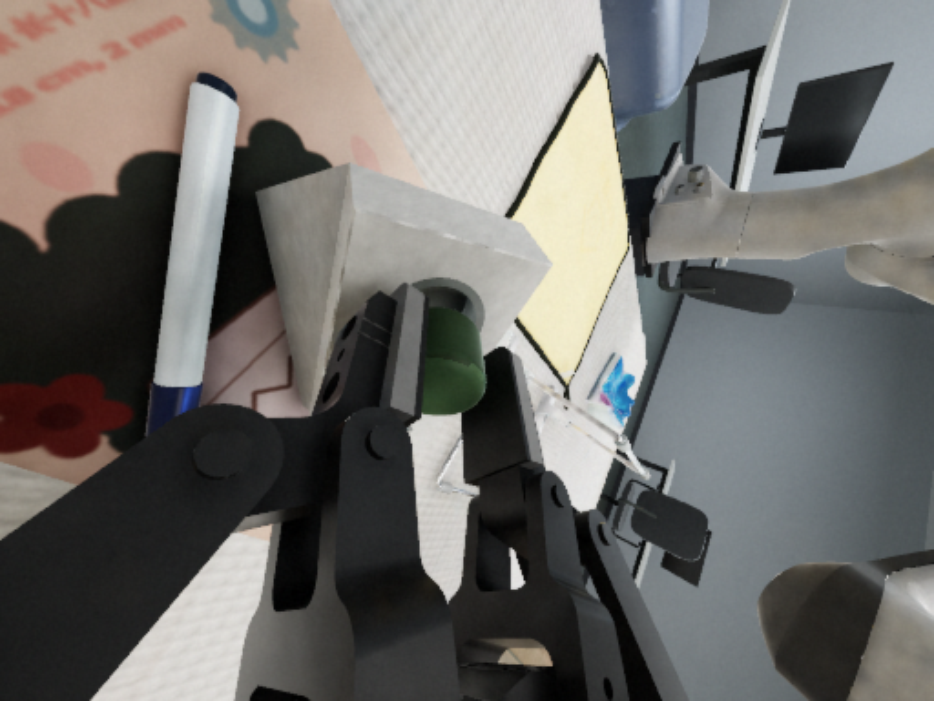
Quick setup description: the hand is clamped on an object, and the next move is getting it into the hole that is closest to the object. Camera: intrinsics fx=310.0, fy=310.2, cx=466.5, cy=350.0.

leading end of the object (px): (434, 340)
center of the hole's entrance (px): (431, 325)
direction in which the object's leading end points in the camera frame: [-0.05, -0.76, 0.65]
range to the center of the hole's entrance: 10.1 cm
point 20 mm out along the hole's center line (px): (445, 374)
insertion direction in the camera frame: [-0.26, -0.75, 0.61]
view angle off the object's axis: 47°
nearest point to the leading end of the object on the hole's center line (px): (435, 337)
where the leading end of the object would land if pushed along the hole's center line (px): (431, 329)

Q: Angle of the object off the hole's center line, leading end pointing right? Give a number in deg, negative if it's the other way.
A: 12

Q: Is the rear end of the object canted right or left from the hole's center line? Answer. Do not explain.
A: left

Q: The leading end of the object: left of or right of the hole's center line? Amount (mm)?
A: 0.5 mm left

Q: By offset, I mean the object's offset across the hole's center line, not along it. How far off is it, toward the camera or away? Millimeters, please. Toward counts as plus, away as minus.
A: -1.5 mm
